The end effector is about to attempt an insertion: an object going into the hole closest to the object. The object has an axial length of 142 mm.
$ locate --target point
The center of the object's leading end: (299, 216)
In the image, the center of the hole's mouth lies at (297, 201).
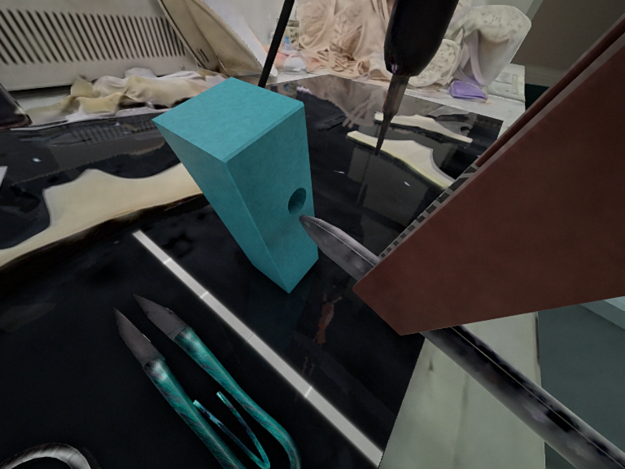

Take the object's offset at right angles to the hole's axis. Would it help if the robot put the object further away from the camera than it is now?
No

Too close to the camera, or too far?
Too far.

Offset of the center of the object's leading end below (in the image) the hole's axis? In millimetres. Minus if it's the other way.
4.4

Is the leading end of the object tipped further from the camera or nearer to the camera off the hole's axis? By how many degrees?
nearer, 3°

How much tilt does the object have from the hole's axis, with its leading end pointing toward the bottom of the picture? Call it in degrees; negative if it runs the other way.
-7

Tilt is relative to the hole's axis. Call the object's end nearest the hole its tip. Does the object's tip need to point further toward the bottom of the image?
Yes

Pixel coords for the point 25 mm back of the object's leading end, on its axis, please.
(350, 257)

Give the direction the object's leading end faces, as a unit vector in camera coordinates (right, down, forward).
[-0.73, -0.60, 0.32]

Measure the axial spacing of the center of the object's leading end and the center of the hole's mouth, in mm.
1.7 mm

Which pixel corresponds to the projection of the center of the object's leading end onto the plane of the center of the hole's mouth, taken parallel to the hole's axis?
(296, 214)

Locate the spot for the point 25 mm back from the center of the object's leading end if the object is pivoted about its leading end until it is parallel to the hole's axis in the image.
(354, 249)
